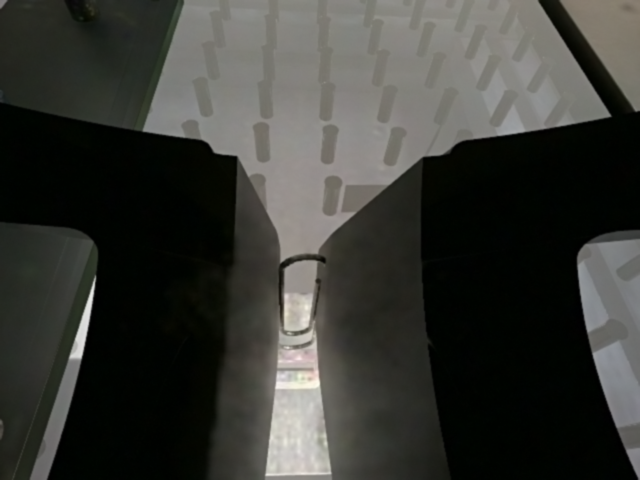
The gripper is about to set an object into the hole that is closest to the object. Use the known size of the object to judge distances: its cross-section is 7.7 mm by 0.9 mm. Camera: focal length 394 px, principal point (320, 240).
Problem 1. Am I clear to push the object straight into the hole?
Not yet. Turn the object 6 degrees clockwise, as seen from its back end. Then slide it straight in.
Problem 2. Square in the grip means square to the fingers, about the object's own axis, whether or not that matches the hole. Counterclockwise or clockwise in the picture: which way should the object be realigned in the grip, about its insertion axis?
clockwise
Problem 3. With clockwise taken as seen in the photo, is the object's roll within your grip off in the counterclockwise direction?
Yes
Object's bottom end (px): (295, 348)
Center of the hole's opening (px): (292, 365)
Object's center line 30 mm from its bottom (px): (300, 274)
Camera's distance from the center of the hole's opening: 8.9 cm
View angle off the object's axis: 18 degrees
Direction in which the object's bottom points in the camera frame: [-0.08, 0.55, 0.83]
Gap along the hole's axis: 10.3 mm
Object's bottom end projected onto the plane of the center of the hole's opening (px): (294, 363)
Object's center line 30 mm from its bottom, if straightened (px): (297, 274)
